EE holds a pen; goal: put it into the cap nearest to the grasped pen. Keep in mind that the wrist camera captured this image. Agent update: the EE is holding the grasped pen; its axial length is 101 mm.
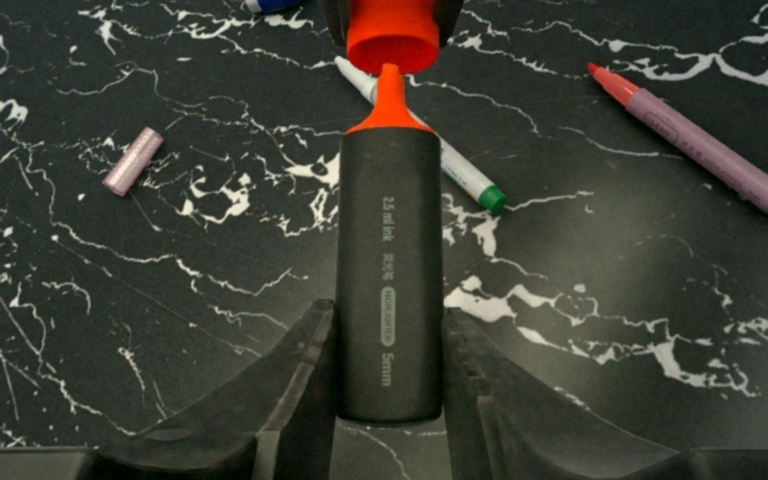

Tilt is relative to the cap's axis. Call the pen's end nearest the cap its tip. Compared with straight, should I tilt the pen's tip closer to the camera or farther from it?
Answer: Farther from the camera.
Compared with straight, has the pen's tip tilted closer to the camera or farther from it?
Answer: Closer to the camera.
